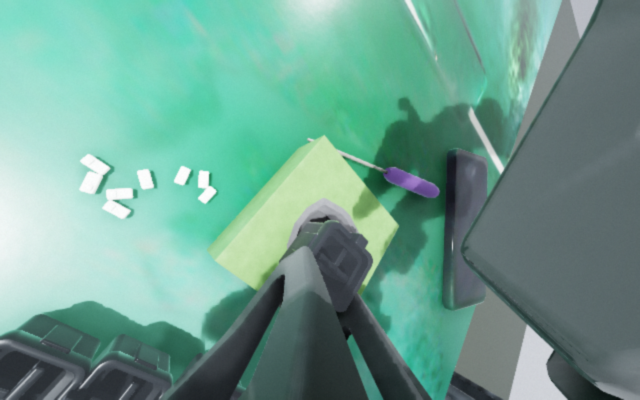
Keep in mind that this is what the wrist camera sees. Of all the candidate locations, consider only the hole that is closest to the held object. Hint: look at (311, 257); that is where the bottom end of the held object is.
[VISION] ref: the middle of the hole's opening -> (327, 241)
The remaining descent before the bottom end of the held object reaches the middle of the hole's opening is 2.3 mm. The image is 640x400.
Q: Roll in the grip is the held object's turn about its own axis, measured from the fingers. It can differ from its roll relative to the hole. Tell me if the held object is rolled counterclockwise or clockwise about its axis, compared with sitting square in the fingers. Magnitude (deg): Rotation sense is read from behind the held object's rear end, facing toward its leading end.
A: Counterclockwise, 1°
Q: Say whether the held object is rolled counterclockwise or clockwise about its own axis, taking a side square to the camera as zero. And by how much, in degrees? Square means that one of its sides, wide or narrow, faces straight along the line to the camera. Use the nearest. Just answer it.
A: Clockwise, 20°
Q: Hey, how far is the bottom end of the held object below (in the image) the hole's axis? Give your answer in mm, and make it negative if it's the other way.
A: 9.9
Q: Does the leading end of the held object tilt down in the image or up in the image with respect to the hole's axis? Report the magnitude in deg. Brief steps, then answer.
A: Leading end at (311, 257)
20 mm back along its center line: (335, 265)
If it were straight, that would be at (335, 265)
The difference has a component of 0.4 px up in the image
At about 2.43 px/mm, that's 0.4 / 2.43 = 0.2 mm
Its rear end leans asin(0.2 / 20) = 1° that way, so its leading end points down in the image
Final answer: Down, 1°
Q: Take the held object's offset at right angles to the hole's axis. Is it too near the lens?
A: Yes
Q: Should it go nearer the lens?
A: No
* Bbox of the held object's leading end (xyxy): [275, 219, 342, 295]
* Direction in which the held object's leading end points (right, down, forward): [-0.52, 0.05, 0.85]
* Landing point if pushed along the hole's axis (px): (309, 256)
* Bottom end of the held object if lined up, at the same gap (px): (329, 241)
